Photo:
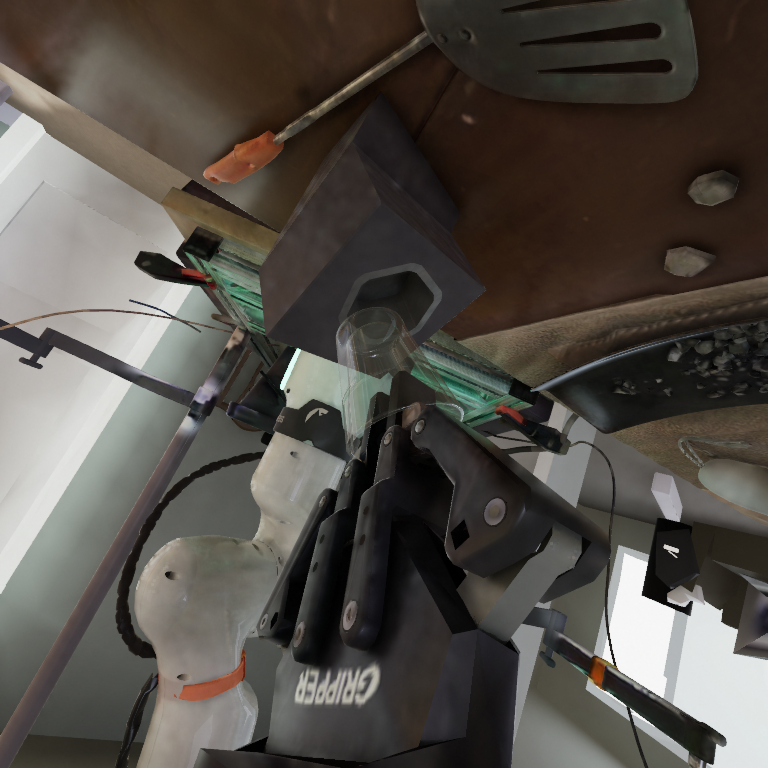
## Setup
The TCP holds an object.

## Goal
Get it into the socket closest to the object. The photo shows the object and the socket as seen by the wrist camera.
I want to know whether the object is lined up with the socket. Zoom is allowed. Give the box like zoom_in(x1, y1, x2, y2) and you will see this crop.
zoom_in(260, 230, 470, 440)
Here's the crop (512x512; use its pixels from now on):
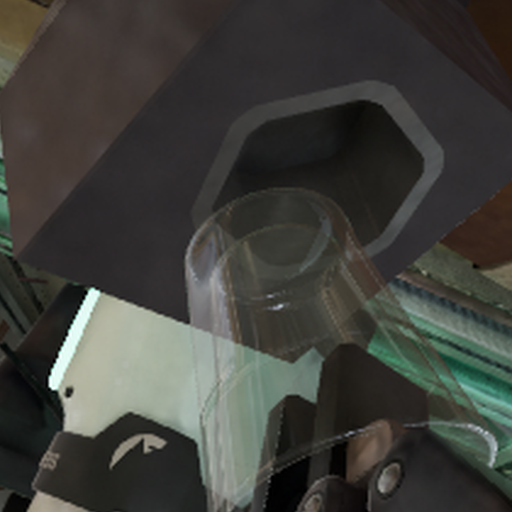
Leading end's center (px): x=265, y=244
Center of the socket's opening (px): x=319, y=190
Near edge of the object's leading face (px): x=243, y=192
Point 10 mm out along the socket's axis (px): x=332, y=223
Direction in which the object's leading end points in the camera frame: [-0.29, -0.82, 0.50]
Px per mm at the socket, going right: 4.8
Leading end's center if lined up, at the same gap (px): x=324, y=201
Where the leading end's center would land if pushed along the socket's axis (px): x=261, y=233

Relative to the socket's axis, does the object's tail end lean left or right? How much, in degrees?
Right, 1°

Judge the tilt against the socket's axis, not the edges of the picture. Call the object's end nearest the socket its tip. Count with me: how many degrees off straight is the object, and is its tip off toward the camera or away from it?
4 degrees, toward the camera.

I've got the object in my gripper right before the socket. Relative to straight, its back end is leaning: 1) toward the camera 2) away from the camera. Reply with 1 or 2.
2

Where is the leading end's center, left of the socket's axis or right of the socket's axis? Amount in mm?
Left, 14.8 mm

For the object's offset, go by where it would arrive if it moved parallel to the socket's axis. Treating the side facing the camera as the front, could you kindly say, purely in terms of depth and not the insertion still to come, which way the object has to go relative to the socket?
Toward the front
